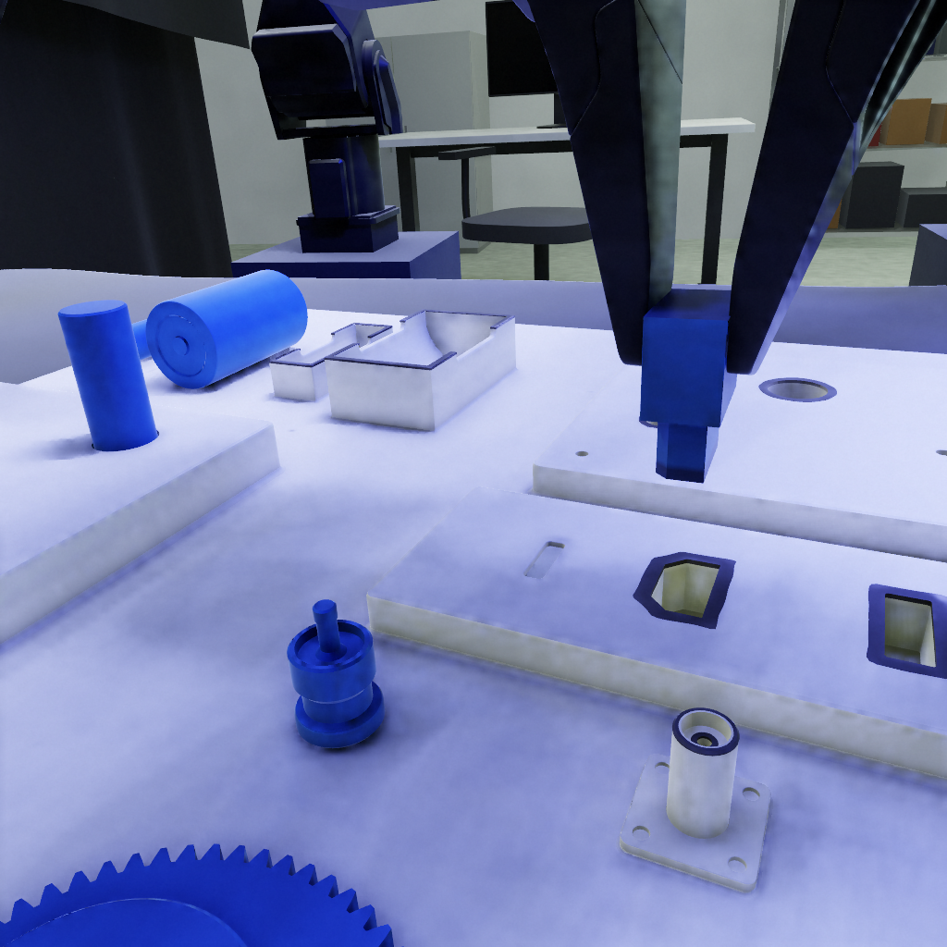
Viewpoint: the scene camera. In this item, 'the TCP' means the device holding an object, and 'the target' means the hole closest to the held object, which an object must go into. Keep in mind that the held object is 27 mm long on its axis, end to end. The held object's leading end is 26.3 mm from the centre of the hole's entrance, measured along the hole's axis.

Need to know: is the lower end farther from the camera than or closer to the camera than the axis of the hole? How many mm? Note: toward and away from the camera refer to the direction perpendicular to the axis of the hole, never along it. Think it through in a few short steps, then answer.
Lower end at (686, 460), hole at (684, 584)
Gap along the axis ≈ 26.3 mm
Pushed straight in, it lands at (677, 591)
Its miss has a component of 7.9 px closer to the camera
Scale that way ≈ 2.98 px/mm
Offset = 7.9 / 2.98 = 2.7 mm
Answer: 2.7 mm closer
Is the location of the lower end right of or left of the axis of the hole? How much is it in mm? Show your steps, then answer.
Lower end at (686, 460), hole at (684, 584)
Gap along the axis ≈ 26.3 mm
Pushed straight in, it lands at (677, 591)
Its miss has a component of 6.5 px left
Scale that way ≈ 5.64 px/mm
Offset = 6.5 / 5.64 = 1.2 mm
Answer: 1.2 mm left
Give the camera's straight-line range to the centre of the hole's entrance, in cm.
15.3 cm
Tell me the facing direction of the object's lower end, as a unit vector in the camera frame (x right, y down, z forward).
[0.05, 0.91, 0.41]
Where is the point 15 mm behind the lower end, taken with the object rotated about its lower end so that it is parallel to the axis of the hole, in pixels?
(692, 375)
